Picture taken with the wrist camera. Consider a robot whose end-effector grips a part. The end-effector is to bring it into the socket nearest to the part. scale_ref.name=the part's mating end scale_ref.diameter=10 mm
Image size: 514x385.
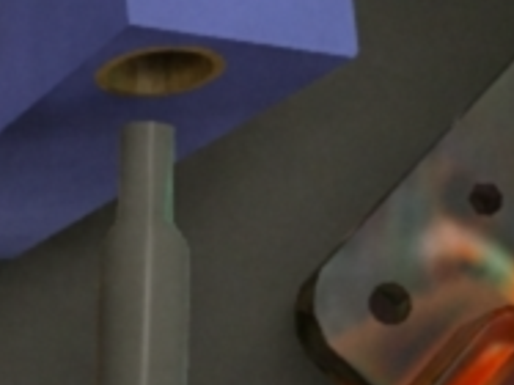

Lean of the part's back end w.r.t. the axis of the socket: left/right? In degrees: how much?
Left, 7.1 degrees
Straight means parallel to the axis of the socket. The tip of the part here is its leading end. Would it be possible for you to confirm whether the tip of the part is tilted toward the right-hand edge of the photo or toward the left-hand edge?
It is tilted toward the right-hand edge.
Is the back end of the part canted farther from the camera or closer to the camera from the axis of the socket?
Farther
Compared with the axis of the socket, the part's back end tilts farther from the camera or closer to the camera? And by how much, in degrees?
Farther, 4.4 degrees
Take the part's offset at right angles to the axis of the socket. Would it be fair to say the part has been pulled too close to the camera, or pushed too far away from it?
pushed
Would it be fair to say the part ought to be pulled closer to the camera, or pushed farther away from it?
pulled
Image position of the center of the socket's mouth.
[160, 72]
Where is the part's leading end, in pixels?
[146, 128]
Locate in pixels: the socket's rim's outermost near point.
[158, 51]
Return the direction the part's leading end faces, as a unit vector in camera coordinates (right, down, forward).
[0.02, -1.00, -0.01]
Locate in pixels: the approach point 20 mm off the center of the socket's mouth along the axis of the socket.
[178, 256]
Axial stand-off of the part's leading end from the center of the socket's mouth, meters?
0.0046 m
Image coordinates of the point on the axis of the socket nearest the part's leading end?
[164, 114]
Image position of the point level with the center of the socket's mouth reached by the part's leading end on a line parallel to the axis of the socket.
[142, 87]
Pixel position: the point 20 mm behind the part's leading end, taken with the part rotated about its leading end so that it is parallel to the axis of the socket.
[164, 308]
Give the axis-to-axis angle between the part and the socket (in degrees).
8.3 degrees
